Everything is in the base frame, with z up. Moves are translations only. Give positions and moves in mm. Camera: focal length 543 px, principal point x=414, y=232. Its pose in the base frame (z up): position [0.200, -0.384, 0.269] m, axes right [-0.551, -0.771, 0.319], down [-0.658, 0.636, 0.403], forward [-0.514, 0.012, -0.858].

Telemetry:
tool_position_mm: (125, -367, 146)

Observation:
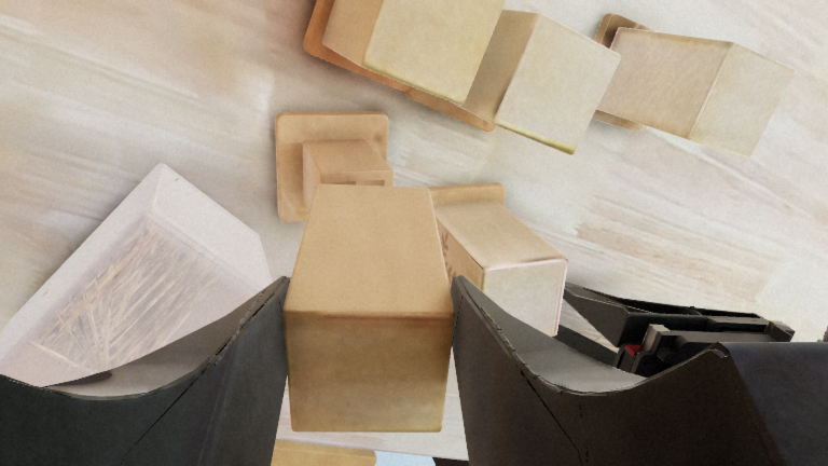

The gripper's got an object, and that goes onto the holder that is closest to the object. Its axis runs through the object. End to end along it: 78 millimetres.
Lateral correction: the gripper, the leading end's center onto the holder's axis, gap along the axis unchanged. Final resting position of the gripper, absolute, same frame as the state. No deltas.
(127, -369, 146)
